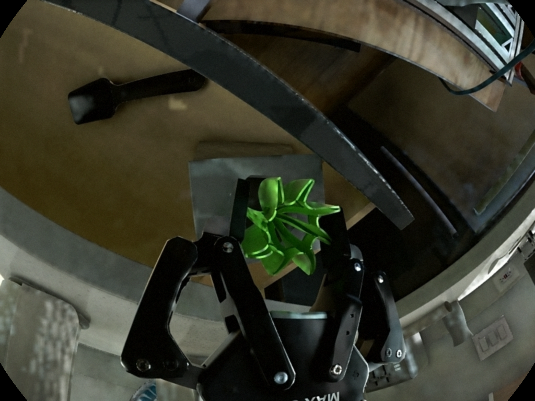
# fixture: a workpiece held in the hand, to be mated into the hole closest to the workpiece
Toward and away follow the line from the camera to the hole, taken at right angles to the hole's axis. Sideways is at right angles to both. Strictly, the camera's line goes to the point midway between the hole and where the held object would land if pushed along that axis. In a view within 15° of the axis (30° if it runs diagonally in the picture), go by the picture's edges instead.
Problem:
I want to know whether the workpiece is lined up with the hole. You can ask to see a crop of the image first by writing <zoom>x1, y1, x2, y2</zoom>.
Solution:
<zoom>200, 160, 340, 300</zoom>
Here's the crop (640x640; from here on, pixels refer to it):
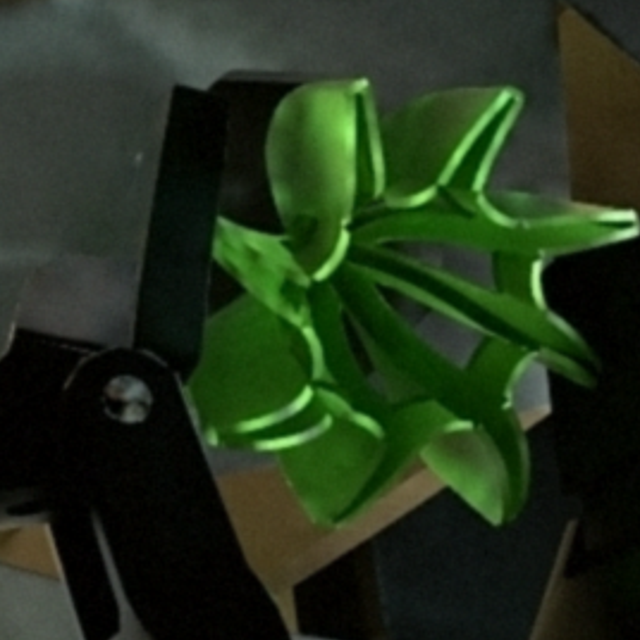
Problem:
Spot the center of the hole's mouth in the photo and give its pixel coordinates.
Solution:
x=291, y=238
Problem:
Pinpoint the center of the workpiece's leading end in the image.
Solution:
x=313, y=249
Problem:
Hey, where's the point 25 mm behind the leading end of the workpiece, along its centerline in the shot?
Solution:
x=366, y=281
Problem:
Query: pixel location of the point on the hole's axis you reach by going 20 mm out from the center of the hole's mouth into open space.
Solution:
x=331, y=252
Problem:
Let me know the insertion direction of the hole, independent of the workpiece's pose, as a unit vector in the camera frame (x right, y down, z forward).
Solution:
[-0.31, -0.05, 0.95]
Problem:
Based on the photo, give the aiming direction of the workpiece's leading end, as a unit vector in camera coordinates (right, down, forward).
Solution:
[-0.30, -0.12, 0.95]
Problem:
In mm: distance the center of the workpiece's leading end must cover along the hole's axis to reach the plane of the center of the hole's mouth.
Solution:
5 mm
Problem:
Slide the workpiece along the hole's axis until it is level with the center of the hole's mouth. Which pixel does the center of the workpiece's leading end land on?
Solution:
x=303, y=246
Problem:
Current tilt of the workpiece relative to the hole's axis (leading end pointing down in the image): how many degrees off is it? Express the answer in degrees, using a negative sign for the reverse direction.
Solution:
-3.6
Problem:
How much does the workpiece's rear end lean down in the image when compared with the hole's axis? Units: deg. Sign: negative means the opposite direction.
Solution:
+3.6
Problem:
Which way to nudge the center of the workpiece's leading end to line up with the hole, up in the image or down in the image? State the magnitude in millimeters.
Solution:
1 mm up
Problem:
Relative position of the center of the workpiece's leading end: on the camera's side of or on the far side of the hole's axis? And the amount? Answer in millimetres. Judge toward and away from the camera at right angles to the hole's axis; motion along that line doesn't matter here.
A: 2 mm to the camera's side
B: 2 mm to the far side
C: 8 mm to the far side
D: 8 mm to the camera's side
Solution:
B
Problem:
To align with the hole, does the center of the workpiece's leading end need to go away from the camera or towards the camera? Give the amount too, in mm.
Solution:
2 mm towards
